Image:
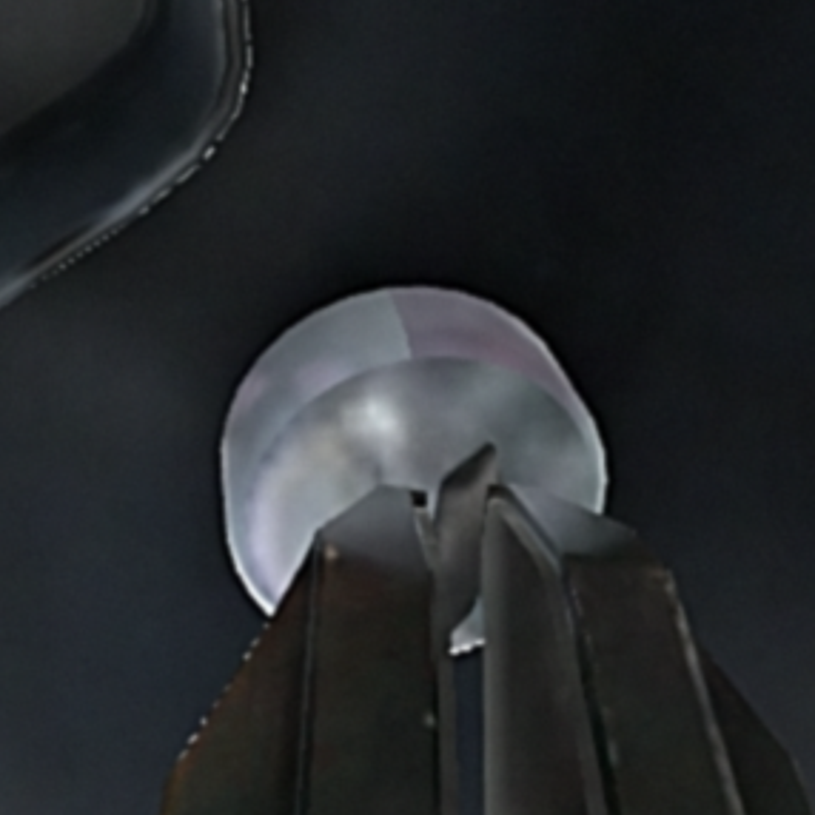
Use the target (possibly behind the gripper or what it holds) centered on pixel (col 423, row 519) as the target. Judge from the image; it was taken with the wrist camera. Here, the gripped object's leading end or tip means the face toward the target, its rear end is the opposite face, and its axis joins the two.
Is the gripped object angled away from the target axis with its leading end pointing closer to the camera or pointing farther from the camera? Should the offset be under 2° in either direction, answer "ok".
farther
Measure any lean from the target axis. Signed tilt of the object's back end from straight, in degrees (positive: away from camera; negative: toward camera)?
-21°
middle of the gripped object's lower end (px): (460, 538)
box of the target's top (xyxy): [233, 346, 604, 664]
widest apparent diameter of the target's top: 378 px
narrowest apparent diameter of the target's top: 310 px
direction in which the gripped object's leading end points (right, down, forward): [0.02, -0.13, 0.99]
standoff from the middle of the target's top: 4.6 mm
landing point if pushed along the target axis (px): (450, 511)
